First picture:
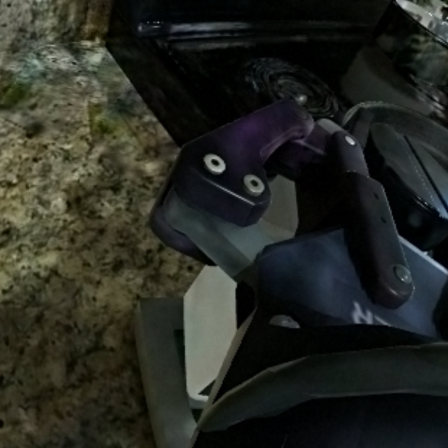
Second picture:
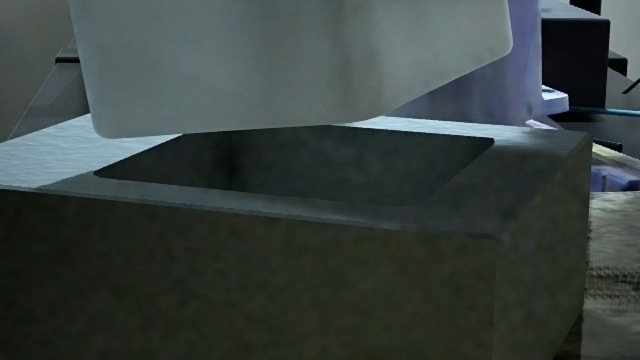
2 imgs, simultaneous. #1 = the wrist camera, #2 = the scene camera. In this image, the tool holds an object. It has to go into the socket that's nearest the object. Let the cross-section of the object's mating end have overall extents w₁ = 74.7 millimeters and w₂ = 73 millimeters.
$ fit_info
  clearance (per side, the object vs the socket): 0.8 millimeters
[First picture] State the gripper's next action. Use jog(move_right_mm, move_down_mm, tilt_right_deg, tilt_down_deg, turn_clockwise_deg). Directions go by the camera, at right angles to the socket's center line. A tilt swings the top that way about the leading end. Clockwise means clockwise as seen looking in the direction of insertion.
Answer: jog(3.7, 2.1, -8, 7, -11)
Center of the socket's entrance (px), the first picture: (234, 363)
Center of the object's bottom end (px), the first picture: (236, 352)
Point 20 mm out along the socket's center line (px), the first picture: (243, 354)
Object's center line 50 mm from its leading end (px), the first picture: (275, 316)
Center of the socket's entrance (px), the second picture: (306, 155)
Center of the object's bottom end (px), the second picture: (312, 95)
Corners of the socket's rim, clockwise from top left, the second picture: (81, 176), (225, 116), (501, 138), (415, 209)
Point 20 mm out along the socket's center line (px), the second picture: (307, 70)
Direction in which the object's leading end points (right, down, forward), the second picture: [0.17, 0.96, 0.21]
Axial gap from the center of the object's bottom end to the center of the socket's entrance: 15.0 mm
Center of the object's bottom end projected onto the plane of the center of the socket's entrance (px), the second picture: (311, 159)
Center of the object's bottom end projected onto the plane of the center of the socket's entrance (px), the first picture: (230, 359)
